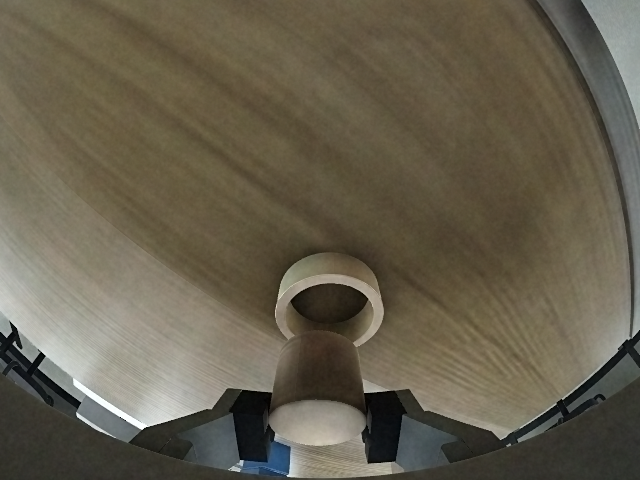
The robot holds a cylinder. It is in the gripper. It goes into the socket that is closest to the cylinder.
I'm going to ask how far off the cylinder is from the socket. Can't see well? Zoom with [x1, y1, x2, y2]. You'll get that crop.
[210, 240, 450, 480]
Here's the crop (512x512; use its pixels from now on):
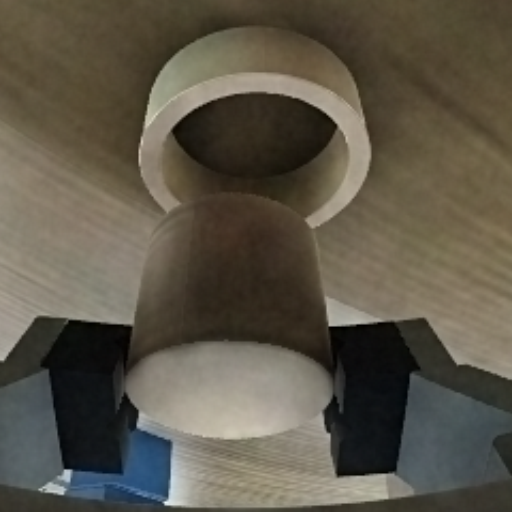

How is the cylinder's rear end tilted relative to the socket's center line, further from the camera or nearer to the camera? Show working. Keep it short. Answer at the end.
If it were straight, the cylinder would be seen about 52° from end-on
It's seen about 46° from end-on
Its rear end leans 52 - 46 = 6° nearer to the camera, so its leading end points further from the camera
So: nearer

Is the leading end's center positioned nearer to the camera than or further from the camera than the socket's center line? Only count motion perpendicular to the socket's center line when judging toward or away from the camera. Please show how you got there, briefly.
Leading end at (232, 253), socket at (255, 168)
Gap along the axis ≈ 10.4 mm
Pushed straight in, it lands at (233, 209)
Its miss has a component of 40.9 px further from the camera
Scale that way ≈ 3.83 px/mm
Offset = 40.9 / 3.83 = 10.7 mm
So: further

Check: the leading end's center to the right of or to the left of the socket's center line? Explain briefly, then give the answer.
Leading end at (232, 253), socket at (255, 168)
Gap along the axis ≈ 10.4 mm
Pushed straight in, it lands at (233, 209)
Its miss has a component of 22.3 px to the left
Scale that way ≈ 5.63 px/mm
Offset = 22.3 / 5.63 = 4.0 mm
So: left
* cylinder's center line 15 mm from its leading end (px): (231, 321)
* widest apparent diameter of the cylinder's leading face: 169 px
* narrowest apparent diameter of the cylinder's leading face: 114 px
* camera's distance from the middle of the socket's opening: 10.3 cm
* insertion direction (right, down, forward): [0.01, -0.47, 0.88]
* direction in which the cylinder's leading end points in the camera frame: [0.01, -0.37, 0.93]
